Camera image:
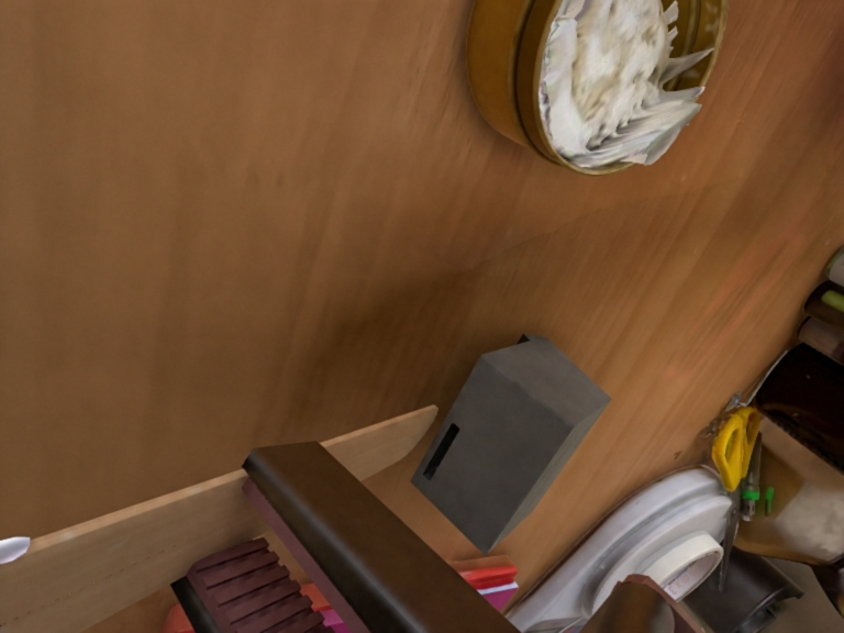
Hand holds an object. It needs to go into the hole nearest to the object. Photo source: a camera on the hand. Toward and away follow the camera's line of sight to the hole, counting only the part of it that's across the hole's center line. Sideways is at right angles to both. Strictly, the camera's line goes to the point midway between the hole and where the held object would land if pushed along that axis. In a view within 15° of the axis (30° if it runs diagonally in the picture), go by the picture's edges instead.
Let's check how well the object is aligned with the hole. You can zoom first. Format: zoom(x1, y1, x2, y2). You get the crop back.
zoom(260, 300, 520, 560)
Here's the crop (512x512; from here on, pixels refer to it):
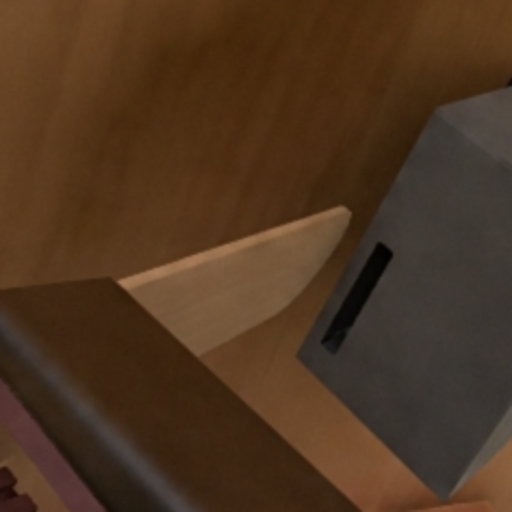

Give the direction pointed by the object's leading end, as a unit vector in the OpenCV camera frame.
[0.34, 0.05, 0.94]

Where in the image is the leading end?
[327, 252]

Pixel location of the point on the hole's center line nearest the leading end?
[350, 302]

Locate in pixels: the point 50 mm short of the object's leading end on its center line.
[221, 299]

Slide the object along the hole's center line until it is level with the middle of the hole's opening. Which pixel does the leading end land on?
[332, 250]

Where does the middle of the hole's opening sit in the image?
[356, 299]

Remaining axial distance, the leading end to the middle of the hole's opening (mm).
1.9 mm

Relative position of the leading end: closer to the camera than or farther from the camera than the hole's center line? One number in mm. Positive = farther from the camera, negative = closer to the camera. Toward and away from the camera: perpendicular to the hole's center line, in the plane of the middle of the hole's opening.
0.1

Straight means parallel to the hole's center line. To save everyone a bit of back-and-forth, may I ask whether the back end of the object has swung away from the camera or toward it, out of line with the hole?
Toward

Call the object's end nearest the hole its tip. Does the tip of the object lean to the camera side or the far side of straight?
It leans to the far side, by 17°.

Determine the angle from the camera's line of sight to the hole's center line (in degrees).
38°

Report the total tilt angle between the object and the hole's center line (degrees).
17°
